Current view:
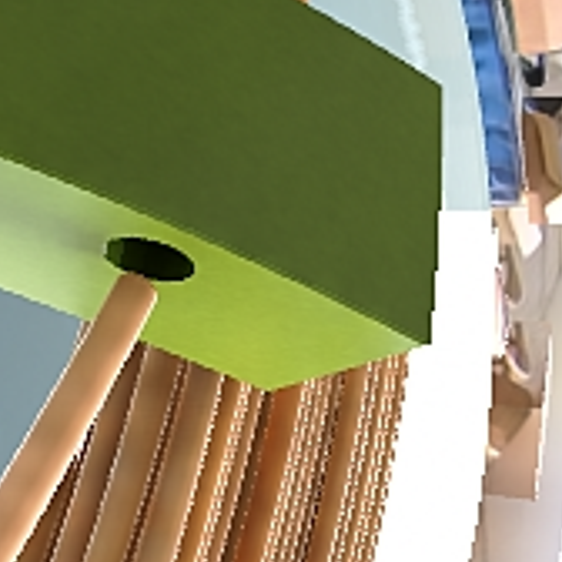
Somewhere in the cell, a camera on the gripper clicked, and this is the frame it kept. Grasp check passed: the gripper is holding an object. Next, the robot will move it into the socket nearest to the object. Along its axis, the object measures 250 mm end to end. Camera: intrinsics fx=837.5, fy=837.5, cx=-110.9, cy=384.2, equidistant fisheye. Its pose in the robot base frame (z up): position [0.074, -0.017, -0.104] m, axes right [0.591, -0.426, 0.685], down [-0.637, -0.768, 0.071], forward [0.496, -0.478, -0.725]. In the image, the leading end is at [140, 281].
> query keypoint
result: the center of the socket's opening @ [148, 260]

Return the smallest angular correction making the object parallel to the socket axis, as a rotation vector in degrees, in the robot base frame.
[-6, 10, 8]
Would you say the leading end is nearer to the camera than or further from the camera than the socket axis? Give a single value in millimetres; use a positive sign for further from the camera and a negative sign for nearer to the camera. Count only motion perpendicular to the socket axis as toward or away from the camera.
0
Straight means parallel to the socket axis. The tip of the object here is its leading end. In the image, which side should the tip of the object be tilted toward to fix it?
Left
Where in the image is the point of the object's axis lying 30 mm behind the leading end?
[13, 510]
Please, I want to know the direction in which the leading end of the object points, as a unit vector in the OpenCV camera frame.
[0.52, -0.85, 0.13]
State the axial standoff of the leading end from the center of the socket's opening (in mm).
3 mm
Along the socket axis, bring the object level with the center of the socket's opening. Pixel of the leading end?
[145, 260]
